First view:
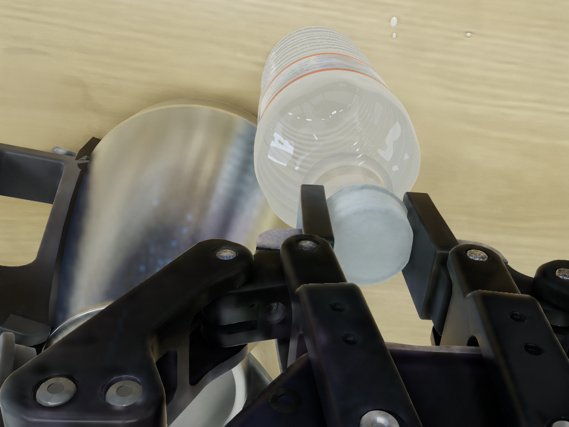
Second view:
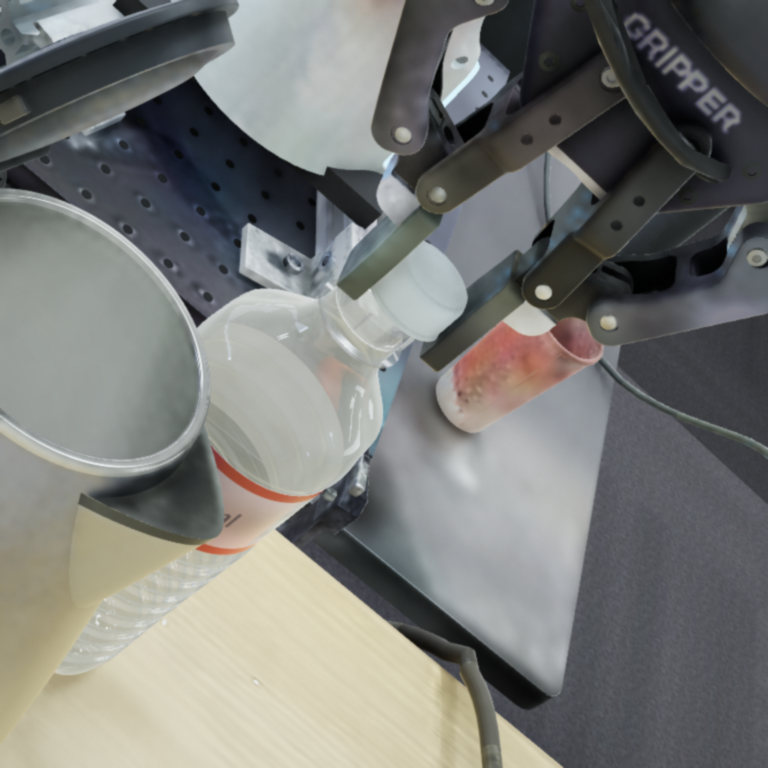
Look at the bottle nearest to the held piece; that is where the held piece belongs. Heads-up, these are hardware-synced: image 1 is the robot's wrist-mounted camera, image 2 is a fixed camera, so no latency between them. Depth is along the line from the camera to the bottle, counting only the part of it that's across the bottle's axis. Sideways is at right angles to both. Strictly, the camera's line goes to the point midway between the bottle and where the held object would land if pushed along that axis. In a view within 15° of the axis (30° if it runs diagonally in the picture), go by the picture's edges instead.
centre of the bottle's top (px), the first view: x=350, y=212
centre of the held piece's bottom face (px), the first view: x=361, y=228
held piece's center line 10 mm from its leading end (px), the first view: x=366, y=244
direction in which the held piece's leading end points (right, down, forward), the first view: [-0.02, -0.44, 0.90]
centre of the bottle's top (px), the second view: x=386, y=301
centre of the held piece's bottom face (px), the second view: x=406, y=299
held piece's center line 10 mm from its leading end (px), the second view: x=429, y=279
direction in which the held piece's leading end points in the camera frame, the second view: [-0.65, 0.52, 0.55]
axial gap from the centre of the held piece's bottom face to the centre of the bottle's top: 6.1 mm
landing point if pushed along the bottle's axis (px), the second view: x=392, y=311
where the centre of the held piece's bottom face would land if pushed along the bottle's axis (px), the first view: x=358, y=218
